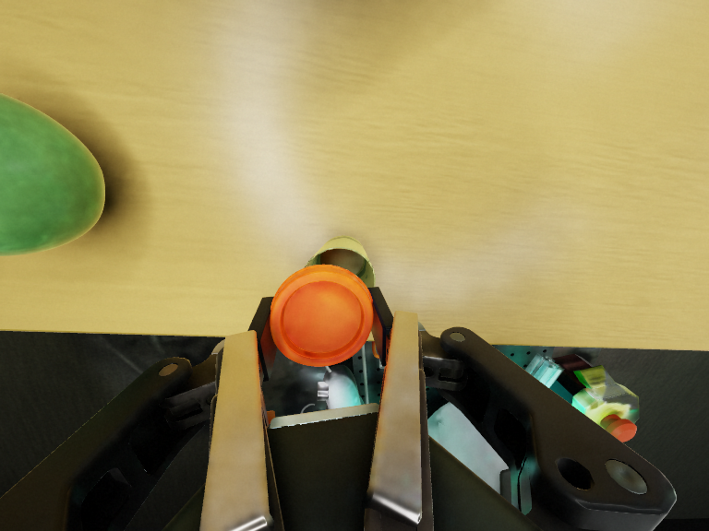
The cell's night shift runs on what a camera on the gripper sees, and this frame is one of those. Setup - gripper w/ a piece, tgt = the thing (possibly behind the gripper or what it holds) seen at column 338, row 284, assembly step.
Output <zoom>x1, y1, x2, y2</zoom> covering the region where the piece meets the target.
<zoom>210, 180, 400, 370</zoom>
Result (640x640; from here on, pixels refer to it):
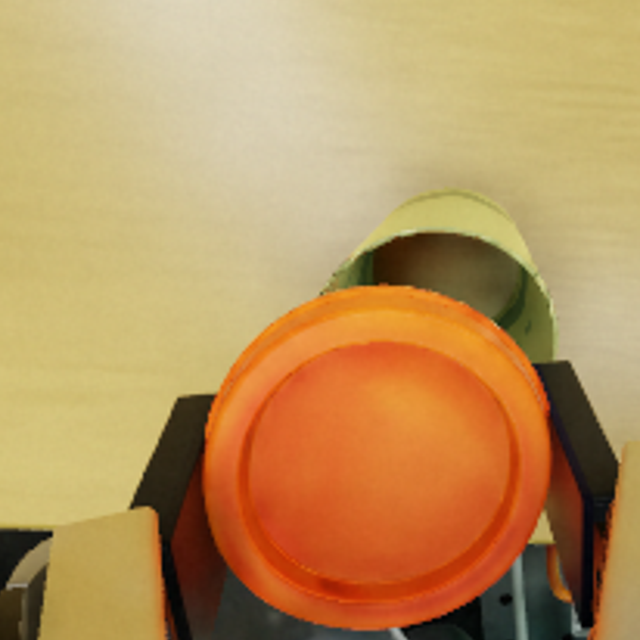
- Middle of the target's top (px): (433, 351)
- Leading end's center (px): (379, 454)
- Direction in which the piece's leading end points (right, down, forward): [-0.10, -0.26, 0.96]
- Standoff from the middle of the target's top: 0.0239 m
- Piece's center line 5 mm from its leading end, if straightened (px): (378, 473)
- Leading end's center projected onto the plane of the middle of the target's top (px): (386, 379)

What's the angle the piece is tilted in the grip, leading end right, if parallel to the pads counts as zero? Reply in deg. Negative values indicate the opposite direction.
1

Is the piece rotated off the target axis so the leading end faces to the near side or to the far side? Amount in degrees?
6 degrees to the far side

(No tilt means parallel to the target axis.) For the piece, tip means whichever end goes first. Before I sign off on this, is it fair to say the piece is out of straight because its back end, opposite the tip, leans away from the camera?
No

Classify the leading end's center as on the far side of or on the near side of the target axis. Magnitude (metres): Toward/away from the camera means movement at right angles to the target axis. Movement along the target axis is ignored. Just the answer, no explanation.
0.0057 m to the far side
